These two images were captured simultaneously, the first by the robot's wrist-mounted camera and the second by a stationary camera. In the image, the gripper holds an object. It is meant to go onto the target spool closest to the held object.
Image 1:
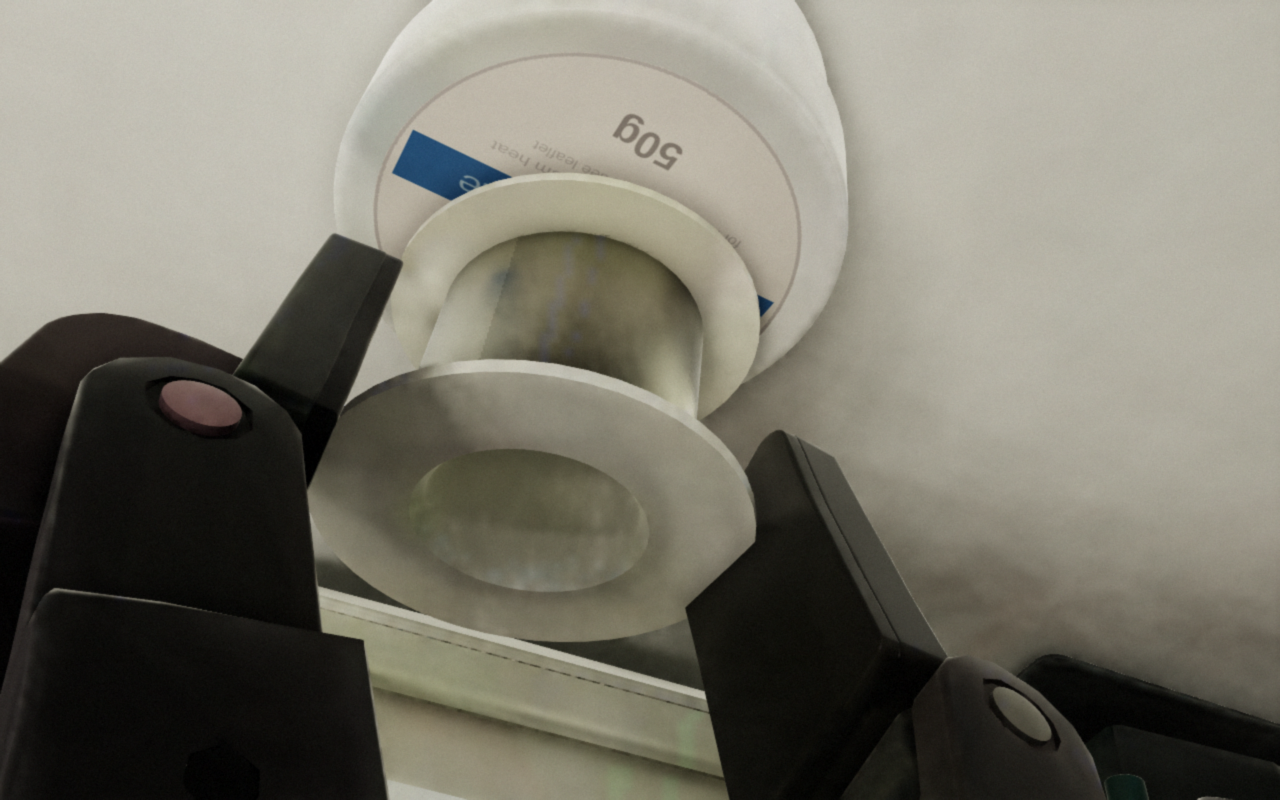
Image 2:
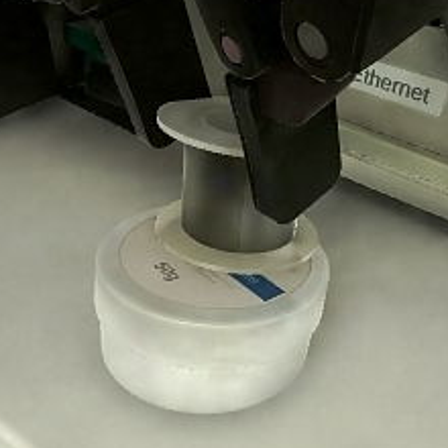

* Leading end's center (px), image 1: (574, 321)
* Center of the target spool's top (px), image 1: (582, 248)
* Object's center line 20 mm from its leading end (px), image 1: (548, 441)
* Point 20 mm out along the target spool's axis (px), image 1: (552, 363)
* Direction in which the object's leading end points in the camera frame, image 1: [0.10, -0.70, 0.71]
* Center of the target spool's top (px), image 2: (219, 250)
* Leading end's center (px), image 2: (238, 230)
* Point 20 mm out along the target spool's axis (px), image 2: (227, 183)
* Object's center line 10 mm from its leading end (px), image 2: (242, 198)
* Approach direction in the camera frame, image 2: [-0.17, 0.89, 0.42]
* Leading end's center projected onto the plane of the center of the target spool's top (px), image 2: (238, 234)
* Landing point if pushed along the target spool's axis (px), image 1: (576, 314)

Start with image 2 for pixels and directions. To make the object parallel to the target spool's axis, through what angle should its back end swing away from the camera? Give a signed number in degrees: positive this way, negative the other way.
-1

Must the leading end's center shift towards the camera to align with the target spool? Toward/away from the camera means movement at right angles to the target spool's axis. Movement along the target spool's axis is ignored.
Yes

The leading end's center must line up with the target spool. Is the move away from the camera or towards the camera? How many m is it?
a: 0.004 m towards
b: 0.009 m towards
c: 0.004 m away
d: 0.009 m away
b

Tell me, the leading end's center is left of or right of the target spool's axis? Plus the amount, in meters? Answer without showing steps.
0.004 m right

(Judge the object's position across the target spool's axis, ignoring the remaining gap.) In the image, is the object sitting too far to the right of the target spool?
Yes

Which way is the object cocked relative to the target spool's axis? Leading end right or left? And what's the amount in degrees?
0°
